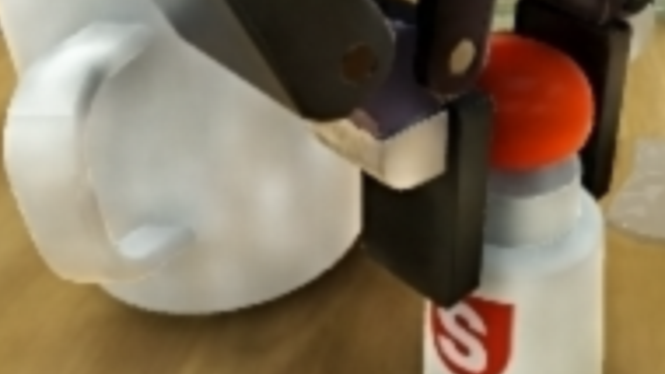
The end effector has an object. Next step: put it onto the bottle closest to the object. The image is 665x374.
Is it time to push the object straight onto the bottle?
Not yet. Swing the object's rear end 4° left and 3° away from the camera, pivoting on its leading end. Move the object 2.4 mm right and 2.2 mm toward the camera. Then slide it straight on.
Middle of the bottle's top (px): (517, 160)
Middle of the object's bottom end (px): (503, 118)
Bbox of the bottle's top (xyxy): [452, 126, 582, 197]
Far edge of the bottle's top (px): (517, 126)
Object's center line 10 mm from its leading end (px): (508, 67)
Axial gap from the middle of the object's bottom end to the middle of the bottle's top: 6.7 mm
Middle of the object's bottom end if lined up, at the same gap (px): (517, 125)
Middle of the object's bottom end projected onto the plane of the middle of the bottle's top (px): (503, 152)
